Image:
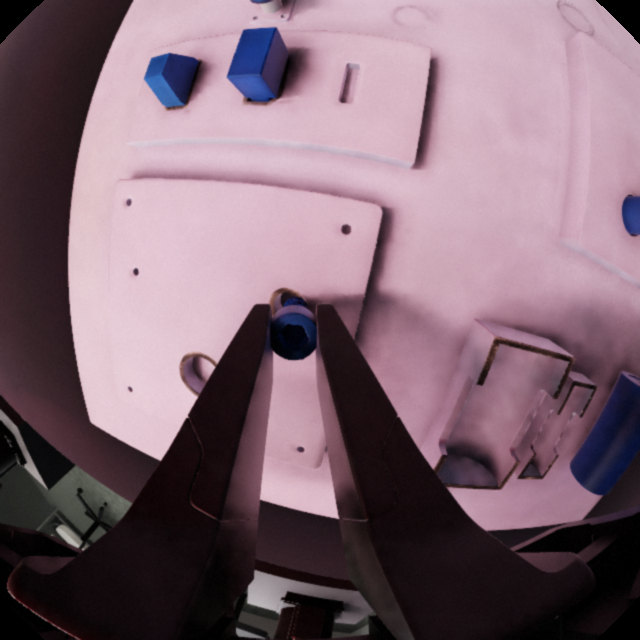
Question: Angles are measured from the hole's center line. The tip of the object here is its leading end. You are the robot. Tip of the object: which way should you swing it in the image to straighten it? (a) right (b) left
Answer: a
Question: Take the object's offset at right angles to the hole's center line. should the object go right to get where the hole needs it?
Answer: no
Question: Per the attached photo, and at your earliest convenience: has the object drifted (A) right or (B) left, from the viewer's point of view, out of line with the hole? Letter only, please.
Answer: A
